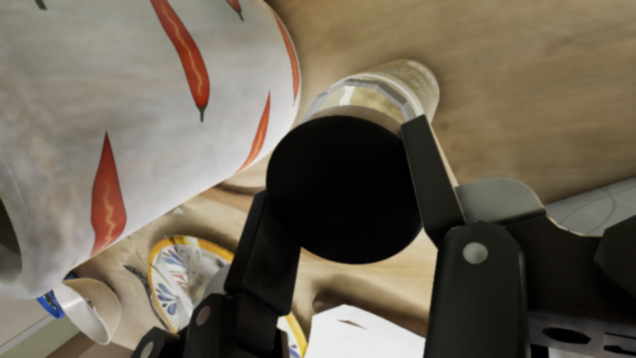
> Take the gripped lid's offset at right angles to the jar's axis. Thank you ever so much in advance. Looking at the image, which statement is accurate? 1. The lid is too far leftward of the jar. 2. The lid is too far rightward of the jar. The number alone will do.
2
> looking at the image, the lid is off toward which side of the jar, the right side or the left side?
the right side
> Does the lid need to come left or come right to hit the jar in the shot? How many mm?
Left, 3.9 mm
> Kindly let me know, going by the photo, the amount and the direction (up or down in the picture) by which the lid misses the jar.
Down, 8.1 mm
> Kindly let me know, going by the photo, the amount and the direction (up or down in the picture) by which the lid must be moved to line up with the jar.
Up, 8.1 mm
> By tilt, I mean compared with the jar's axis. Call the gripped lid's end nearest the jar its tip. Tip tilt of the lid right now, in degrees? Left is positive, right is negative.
+7°
